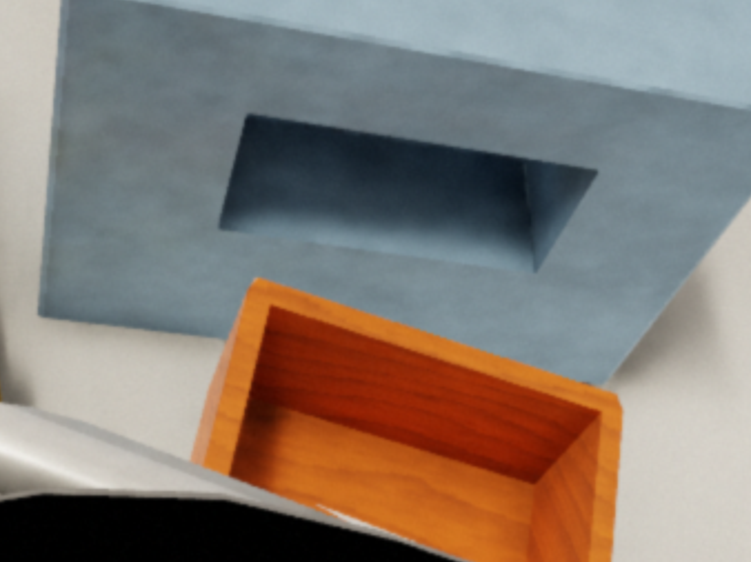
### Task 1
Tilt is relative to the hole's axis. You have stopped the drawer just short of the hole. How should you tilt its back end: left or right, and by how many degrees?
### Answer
Right, 10.5°
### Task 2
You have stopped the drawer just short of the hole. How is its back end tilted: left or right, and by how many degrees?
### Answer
Left, 10.5°
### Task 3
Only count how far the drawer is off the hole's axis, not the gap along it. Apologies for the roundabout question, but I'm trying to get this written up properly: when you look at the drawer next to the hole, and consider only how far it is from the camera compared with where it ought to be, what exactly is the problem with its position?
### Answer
It's too close to the camera
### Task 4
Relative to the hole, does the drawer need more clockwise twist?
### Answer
No.
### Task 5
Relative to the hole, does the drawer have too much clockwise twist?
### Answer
Yes.
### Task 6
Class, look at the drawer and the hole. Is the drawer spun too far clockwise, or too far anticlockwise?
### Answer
clockwise
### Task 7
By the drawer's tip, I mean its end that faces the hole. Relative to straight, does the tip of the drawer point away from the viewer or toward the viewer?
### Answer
away
